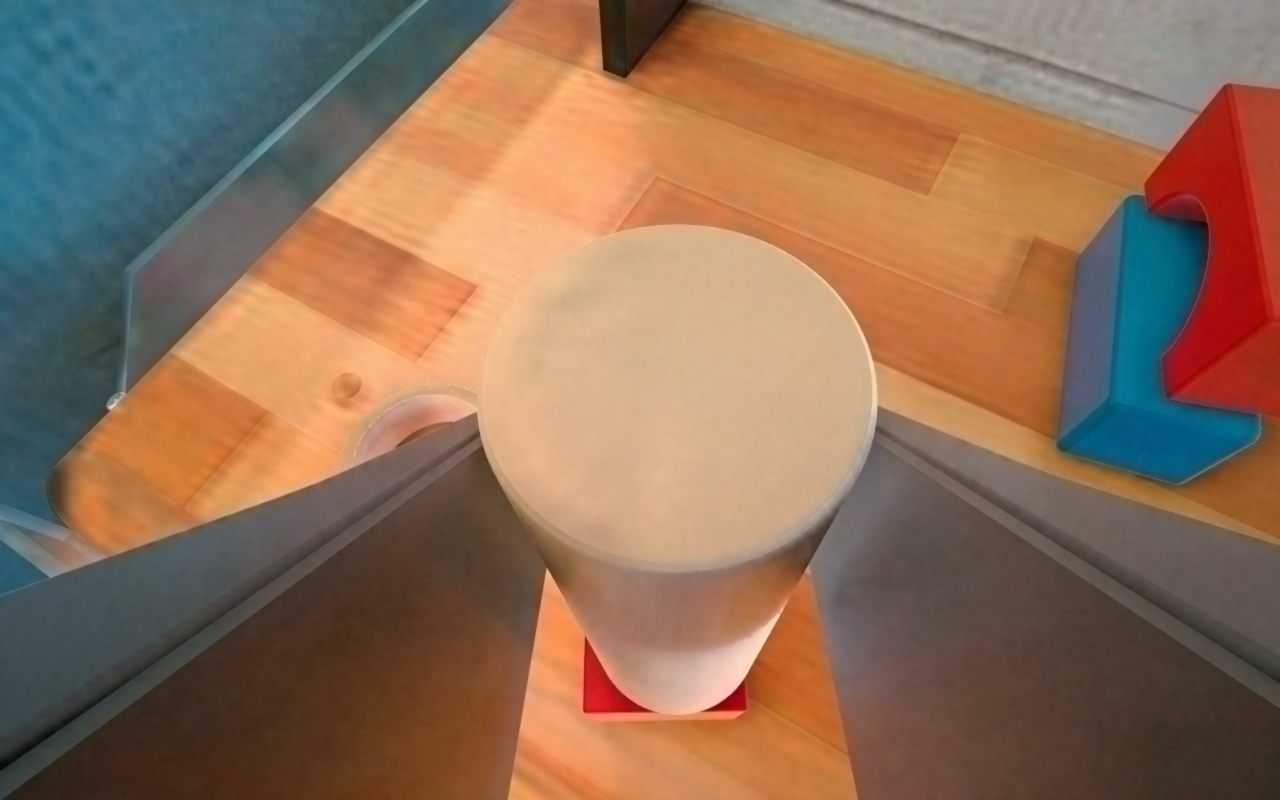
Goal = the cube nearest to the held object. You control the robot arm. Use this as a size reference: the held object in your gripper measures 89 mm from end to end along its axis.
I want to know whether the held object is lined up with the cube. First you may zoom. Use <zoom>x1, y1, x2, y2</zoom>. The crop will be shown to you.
<zoom>420, 270, 950, 800</zoom>
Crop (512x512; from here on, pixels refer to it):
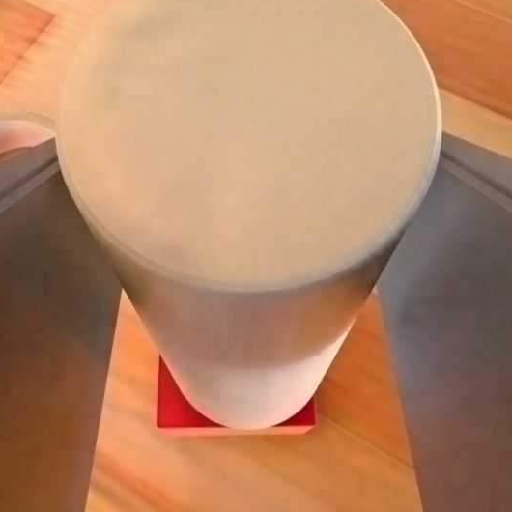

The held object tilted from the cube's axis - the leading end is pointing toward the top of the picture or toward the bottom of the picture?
down

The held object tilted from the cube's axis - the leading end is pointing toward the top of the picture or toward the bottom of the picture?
down

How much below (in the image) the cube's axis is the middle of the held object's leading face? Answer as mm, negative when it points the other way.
0.2

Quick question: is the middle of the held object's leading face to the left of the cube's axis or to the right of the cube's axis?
right

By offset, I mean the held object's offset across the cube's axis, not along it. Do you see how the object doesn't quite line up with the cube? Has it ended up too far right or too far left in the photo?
It's ended up too far right.
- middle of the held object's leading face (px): (247, 345)
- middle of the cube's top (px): (234, 346)
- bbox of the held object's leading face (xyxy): [169, 269, 325, 430]
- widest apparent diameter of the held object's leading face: 161 px
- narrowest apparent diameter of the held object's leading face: 155 px
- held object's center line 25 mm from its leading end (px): (246, 312)
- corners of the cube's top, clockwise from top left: (159, 273), (306, 270), (318, 426), (156, 429)
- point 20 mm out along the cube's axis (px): (233, 325)
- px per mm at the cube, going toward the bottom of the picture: 5.5

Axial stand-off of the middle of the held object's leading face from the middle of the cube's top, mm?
Unclear from nearly end-on: probably 0 to 4 mm. A look from the side would help.
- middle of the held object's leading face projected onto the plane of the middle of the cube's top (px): (247, 347)
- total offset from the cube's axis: 2.3 mm
